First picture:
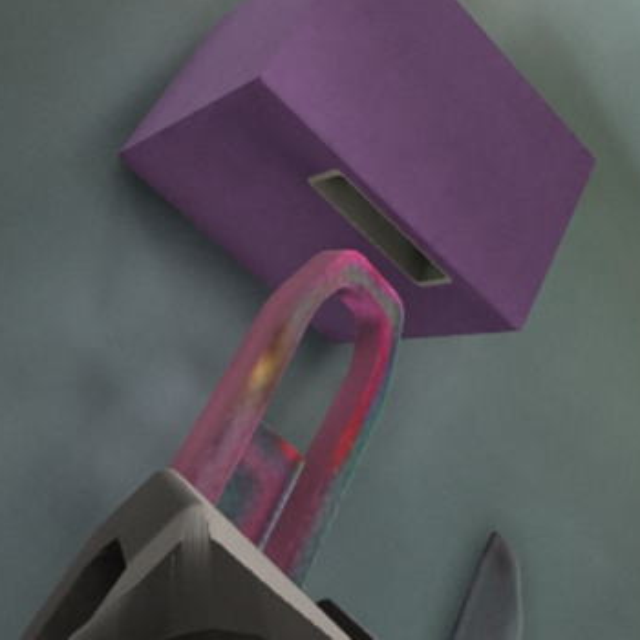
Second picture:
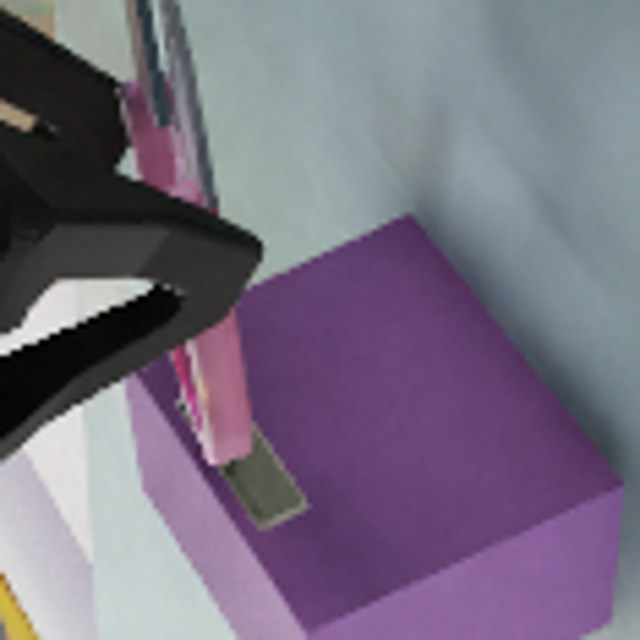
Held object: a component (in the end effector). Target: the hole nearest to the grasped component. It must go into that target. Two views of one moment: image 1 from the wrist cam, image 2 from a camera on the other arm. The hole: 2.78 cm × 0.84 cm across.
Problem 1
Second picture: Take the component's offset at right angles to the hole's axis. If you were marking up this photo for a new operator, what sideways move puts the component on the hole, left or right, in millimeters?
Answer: Right, 3 mm
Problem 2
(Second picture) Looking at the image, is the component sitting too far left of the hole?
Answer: Yes
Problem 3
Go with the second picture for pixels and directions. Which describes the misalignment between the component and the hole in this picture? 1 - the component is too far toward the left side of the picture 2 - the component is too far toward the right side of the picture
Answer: 1
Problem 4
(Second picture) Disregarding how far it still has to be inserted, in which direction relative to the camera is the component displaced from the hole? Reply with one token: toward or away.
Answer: toward
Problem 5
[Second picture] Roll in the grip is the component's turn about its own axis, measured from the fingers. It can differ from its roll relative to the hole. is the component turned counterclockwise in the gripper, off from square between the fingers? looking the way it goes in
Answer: no
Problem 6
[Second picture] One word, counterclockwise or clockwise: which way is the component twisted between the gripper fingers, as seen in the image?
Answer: clockwise
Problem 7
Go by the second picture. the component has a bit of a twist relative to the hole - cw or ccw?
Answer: cw
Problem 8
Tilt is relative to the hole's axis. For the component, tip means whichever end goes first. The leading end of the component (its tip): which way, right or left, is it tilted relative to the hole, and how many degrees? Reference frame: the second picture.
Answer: Right, 2°
